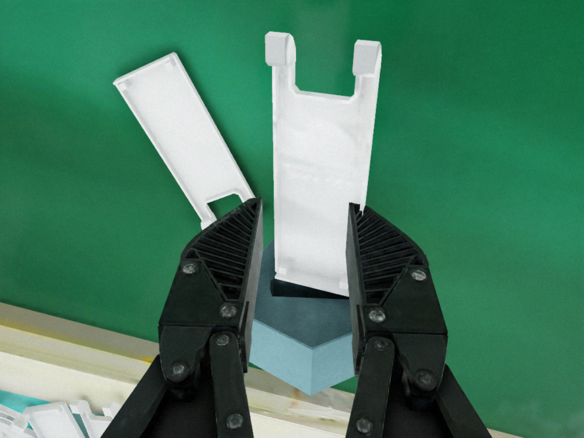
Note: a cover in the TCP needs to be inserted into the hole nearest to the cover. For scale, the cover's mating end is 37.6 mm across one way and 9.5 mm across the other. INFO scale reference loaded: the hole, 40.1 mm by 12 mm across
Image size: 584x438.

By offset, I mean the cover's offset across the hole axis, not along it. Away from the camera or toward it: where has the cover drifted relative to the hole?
Away from it
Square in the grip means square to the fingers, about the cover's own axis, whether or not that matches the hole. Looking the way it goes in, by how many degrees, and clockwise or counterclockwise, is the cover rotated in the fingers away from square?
It's rotated 18° clockwise away from square.
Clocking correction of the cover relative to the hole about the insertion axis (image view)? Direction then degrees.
CCW 17 deg
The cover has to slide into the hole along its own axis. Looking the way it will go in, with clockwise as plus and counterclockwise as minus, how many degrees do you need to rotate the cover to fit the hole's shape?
-17°
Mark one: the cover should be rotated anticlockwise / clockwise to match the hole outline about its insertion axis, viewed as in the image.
anticlockwise
